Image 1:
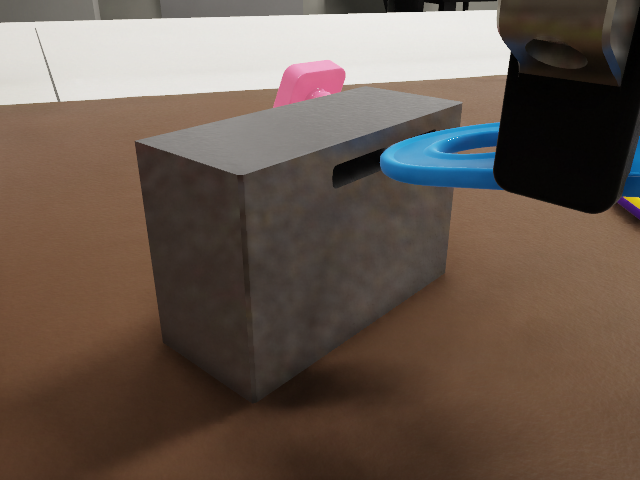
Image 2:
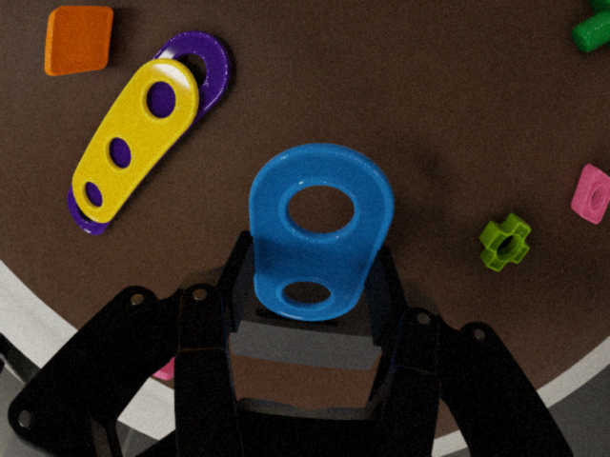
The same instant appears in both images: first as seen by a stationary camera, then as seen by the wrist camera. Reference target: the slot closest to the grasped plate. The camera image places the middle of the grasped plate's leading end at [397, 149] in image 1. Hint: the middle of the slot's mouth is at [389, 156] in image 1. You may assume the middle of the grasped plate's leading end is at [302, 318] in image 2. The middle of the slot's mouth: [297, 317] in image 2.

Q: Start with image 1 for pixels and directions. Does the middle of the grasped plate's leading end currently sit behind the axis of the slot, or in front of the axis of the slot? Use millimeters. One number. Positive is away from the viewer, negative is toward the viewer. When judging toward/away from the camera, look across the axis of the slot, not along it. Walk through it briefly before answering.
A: Image 1: leading end at [397, 149], slot at [389, 156]
Image 2: leading end at [302, 318], slot at [297, 317]
Let g be the gap along the axis, d the offset away from image 1's camera, and s the offset downward in image 1
s ≈ -2.4 mm
In image 1 it looks 1.7 mm out along the axis: 0.84 g + 0.54 d = 1.7
In image 2 it looks 3.3 mm across the axis (right is positive): -0.95 d + 0.32 s = 3.3
Solving: g = 4.8 mm, d = -4.3 mm
So: -4.3
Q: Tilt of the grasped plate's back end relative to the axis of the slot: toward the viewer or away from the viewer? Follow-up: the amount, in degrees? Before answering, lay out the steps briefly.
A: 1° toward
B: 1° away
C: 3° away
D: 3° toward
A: If it were straight, the grasped plate would be seen about 58° from end-on
It's seen about 55° from end-on
Its back end leans 58 - 55 = 3° toward the viewer, so its leading end points away from the viewer
So: D
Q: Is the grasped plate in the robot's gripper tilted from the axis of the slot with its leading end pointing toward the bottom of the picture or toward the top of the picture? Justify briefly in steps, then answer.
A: Leading end at [397, 149]
20 mm back along its center line: [465, 149]
If it were straight, that would be at [464, 164]
The difference has a component of 15.0 px toward the top of the picture
At about 4.1 px/mm, that's 15.0 / 4.1 = 3.7 mm
Its back end leans asin(3.7 / 20) = 11° that way, so its leading end points toward the bottom of the picture
So: Down
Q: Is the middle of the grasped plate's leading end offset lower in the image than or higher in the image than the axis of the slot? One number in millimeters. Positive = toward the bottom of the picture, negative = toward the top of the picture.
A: -2.4
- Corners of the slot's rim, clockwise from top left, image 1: [332, 166], [437, 128], [435, 148], [332, 190]
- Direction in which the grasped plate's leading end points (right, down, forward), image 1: [-0.74, -0.11, 0.66]
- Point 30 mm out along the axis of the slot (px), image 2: [302, 281]
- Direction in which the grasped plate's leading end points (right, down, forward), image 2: [-0.09, 0.73, 0.68]
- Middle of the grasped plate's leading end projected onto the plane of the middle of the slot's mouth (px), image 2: [301, 323]
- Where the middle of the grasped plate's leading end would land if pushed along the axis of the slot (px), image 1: [383, 145]
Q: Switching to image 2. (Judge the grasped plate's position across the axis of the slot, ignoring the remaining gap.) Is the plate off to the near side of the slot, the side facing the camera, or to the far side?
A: near
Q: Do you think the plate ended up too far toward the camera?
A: Yes
